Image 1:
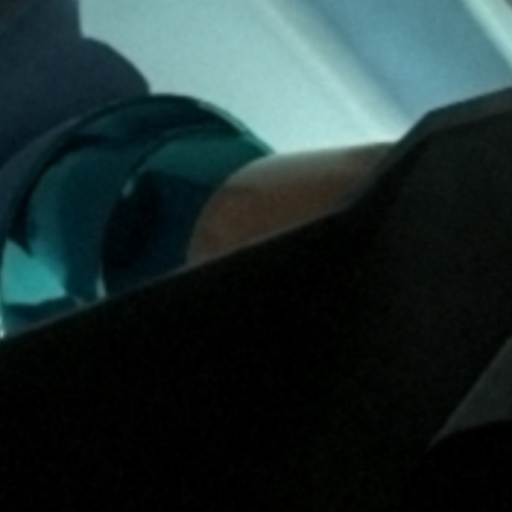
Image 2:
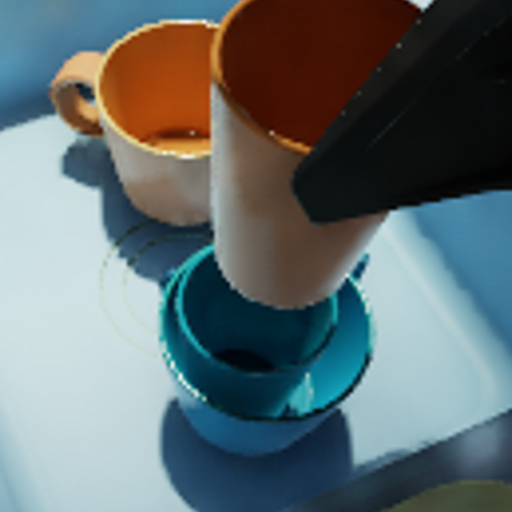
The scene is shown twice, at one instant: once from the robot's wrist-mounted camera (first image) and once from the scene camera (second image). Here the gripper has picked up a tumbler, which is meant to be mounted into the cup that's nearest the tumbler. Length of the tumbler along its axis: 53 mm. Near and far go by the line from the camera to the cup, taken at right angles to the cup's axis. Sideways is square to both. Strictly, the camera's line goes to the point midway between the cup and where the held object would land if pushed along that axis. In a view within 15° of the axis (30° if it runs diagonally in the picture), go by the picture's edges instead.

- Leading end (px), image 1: [277, 258]
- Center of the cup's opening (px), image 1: [209, 243]
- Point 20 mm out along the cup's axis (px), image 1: [273, 261]
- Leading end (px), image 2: [282, 252]
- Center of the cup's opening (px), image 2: [257, 303]
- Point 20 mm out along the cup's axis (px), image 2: [267, 256]
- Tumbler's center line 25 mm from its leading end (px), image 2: [304, 176]
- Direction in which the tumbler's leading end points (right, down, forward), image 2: [-0.03, 0.42, 0.91]
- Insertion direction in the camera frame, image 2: [-0.01, 0.42, 0.91]
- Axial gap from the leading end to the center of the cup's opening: 25.8 mm
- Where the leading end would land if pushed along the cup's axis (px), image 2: [266, 312]
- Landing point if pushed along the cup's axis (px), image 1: [193, 235]

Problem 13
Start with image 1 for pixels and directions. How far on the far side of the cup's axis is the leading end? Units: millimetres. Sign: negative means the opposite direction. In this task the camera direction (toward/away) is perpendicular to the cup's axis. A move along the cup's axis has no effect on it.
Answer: -3.5

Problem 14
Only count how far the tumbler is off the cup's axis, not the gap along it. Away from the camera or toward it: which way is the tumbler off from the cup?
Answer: toward

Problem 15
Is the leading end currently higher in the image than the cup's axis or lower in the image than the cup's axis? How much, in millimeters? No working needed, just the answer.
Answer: Higher, 0.6 mm

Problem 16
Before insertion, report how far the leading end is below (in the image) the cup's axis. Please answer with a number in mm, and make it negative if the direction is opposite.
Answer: -0.6

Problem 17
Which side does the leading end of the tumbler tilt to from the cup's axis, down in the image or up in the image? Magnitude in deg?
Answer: Up, 1 degree
